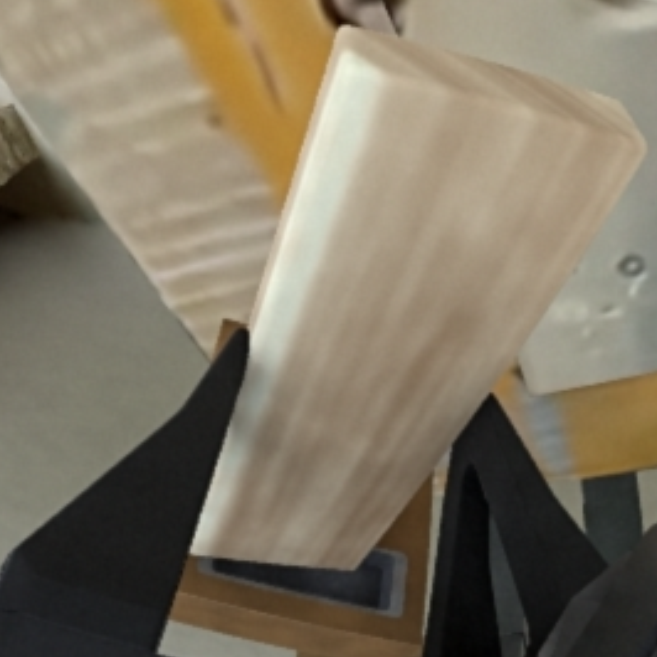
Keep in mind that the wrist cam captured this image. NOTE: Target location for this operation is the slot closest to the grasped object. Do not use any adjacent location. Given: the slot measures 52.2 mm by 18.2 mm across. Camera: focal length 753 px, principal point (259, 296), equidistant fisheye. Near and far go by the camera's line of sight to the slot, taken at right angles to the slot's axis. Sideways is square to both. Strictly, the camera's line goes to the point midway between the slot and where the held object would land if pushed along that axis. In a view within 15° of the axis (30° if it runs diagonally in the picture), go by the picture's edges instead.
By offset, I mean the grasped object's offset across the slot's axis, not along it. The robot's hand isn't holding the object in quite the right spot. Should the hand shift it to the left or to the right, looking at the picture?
It should shift it to the right.
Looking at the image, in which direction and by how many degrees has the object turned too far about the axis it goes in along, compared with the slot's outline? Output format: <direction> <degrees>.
counterclockwise 9
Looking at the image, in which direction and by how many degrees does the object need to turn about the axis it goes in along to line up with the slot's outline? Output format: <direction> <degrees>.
clockwise 9
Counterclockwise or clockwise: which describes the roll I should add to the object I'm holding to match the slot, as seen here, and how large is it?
Clockwise, 9°.
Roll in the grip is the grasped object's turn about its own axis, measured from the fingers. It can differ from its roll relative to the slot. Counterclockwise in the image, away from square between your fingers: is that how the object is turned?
Yes
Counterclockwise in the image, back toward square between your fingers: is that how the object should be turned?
No
